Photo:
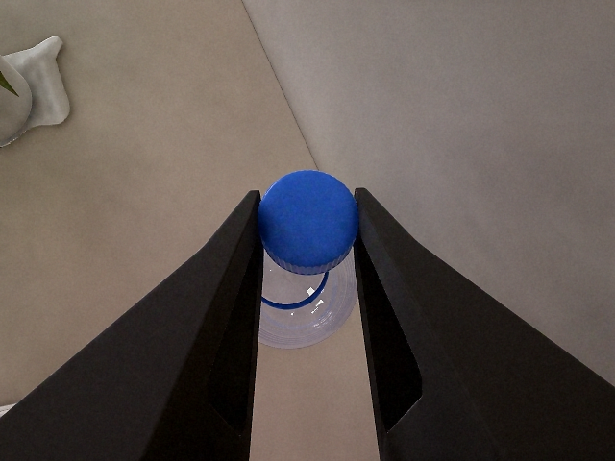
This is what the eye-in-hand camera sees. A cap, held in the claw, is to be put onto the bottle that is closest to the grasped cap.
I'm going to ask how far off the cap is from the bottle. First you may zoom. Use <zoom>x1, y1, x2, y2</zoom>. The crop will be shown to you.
<zoom>160, 110, 430, 380</zoom>
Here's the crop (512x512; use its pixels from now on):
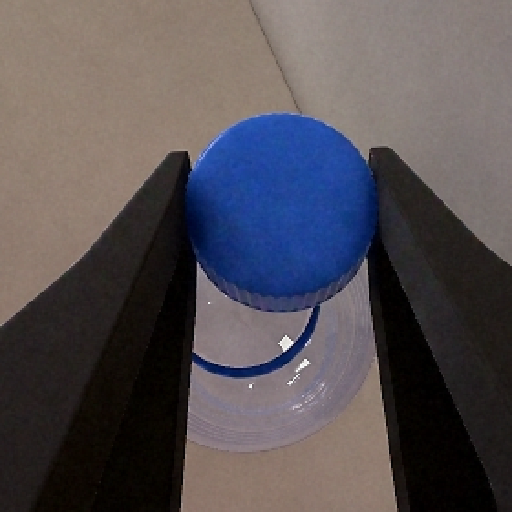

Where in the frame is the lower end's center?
(280, 223)

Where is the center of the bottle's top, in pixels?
(239, 290)

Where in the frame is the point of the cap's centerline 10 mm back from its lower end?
(281, 205)

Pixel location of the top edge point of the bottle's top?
(240, 216)

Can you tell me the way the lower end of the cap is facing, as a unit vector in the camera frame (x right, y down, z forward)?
[-0.01, 0.27, 0.96]

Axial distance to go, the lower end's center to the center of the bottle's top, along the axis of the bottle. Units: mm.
Unclear when looking along the axis: roughly 0 to 10 mm. A side view would settle it.

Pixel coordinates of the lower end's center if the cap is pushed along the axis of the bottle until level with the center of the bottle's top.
(279, 231)

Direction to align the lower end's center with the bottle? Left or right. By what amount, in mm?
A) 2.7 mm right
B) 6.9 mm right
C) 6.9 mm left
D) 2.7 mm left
C

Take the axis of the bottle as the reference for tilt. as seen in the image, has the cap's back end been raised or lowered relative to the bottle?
it's been raised.

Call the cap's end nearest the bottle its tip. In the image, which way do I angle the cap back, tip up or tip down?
Tip up

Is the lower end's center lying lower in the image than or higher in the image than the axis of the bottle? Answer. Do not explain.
Higher

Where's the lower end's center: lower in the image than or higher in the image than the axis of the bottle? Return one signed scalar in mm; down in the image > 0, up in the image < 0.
-10.4

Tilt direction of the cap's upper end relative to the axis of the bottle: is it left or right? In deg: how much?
Left, 1 degree
